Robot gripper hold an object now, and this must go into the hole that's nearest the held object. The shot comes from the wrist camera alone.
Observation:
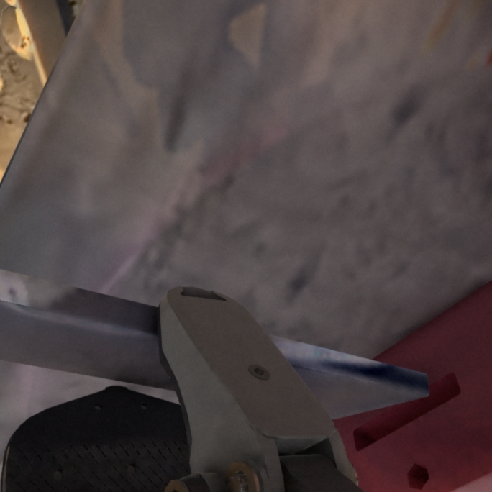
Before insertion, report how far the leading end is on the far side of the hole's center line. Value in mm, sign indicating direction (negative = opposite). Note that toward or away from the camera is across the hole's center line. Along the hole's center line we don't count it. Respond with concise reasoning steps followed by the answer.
Leading end at (379, 398), hole at (403, 413)
Gap along the axis ≈ 13.4 mm
Pushed straight in, it lands at (407, 414)
Its miss has a component of 4.0 px towards the camera
Scale that way ≈ 2.34 px/mm
Offset = 4.0 / 2.34 = 1.7 mm
=> -1.7
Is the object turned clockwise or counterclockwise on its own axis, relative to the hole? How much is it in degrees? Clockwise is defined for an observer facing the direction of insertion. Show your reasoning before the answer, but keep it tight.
Across its leading end, its midline runs from (378, 387) to (379, 410)
Matched to the hole, that would run from (376, 388) to (382, 408)
So it's rolled about 19° clockwise
=> Clockwise, 19 degrees
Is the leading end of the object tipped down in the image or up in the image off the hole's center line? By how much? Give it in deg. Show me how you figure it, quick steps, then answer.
Leading end at (379, 398)
50 mm back along its center line: (240, 369)
If it were straight, that would be at (256, 329)
The difference has a component of 41.6 px down in the image
At about 3.73 px/mm, that's 41.6 / 3.73 = 11.2 mm
Its back end leans asin(11.2 / 50) = 13° that way, so its leading end points up in the image
=> Up, 13 degrees
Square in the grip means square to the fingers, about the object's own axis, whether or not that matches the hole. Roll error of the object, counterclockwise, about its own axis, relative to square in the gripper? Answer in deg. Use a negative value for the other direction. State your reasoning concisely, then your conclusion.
Across its leading end, its midline runs from (378, 387) to (379, 410)
Square in the fingers, that would run from (376, 388) to (382, 408)
So it's rolled about 18° clockwise
=> -18
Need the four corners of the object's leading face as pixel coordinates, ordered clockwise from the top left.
(336, 399), (428, 372), (431, 397), (336, 420)
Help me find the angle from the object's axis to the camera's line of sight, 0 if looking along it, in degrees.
48 degrees
